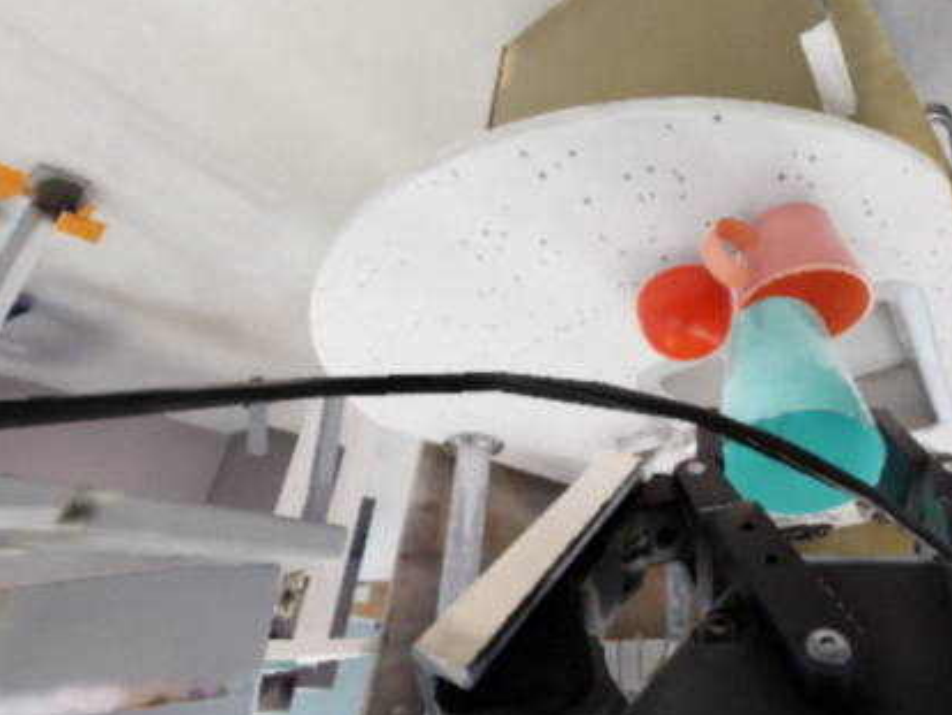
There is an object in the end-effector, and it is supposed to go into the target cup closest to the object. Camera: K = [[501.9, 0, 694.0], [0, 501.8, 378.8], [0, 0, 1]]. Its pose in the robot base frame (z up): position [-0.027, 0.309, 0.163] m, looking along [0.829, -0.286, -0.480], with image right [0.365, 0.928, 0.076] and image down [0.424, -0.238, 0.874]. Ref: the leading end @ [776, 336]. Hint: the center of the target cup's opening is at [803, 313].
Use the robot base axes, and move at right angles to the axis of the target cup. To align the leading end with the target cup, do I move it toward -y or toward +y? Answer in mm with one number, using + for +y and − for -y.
11.2
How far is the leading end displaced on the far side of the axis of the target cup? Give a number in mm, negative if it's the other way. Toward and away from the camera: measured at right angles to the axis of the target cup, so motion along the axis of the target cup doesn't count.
-10.7
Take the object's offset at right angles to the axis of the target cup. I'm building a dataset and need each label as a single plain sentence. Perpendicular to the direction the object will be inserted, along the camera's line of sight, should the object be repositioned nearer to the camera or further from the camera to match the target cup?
It should be repositioned further from the camera.
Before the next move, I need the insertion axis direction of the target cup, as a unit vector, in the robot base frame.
[0.00, 0.00, -1.00]
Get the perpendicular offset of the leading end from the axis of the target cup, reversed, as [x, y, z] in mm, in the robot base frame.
[11.9, 11.2, 0.0]
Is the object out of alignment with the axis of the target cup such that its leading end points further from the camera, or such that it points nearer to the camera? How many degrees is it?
further, 21 degrees
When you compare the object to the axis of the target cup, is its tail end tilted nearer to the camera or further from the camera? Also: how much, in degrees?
nearer, 21 degrees
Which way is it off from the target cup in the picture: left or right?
Left
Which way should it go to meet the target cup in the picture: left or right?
Right
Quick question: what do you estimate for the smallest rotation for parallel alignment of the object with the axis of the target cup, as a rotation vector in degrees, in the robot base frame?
[3, 21, 0]
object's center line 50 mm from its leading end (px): [793, 430]
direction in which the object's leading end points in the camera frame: [0.02, -0.65, 0.76]
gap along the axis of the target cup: 14.7 mm
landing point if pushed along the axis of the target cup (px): [770, 305]
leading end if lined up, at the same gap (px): [810, 343]
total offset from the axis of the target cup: 16.3 mm
